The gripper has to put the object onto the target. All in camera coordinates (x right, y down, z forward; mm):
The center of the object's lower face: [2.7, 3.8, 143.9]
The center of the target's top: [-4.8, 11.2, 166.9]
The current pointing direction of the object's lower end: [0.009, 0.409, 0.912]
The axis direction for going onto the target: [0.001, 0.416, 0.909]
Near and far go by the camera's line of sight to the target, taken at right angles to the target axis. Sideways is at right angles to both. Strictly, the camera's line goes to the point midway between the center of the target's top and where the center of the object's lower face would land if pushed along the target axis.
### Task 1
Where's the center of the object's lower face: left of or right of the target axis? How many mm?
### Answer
7.5 mm right
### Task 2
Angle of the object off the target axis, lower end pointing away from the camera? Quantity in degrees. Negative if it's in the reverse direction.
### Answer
0
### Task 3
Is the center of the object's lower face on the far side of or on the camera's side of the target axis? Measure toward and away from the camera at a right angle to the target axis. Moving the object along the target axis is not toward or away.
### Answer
Camera's side
